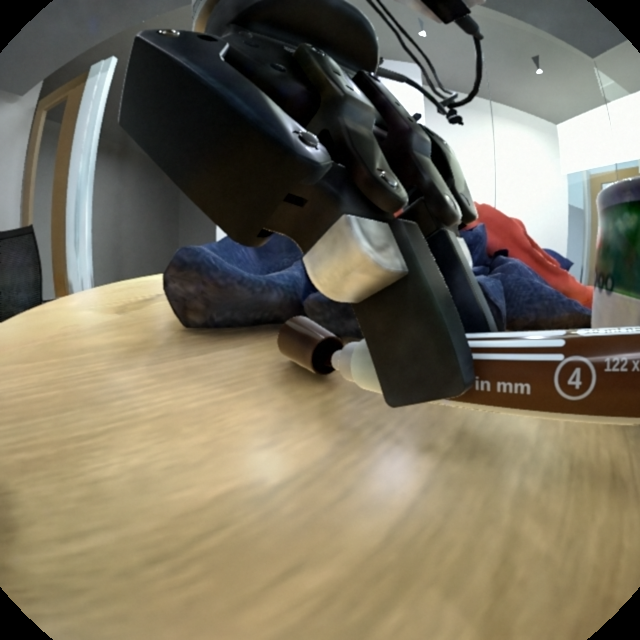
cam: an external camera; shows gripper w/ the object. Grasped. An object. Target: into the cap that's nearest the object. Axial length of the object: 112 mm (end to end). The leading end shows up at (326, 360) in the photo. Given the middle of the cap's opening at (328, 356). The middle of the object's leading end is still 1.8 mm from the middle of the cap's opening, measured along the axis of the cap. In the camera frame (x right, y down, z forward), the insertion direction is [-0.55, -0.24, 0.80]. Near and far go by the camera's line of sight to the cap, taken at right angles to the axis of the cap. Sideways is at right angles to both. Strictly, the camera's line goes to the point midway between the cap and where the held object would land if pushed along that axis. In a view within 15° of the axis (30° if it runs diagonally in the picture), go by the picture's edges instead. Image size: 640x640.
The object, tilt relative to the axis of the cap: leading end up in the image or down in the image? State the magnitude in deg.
15° down
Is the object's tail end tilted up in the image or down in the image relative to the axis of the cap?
up
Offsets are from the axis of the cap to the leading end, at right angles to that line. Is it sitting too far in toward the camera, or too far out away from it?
Too far in toward the camera
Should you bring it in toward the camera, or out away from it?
Out away from it
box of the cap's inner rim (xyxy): [311, 337, 343, 373]
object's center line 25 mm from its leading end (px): (379, 365)
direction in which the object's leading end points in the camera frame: [-0.60, 0.04, 0.80]
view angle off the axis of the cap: 42°
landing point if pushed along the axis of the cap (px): (323, 358)
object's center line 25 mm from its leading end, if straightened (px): (375, 389)
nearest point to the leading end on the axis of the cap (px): (331, 357)
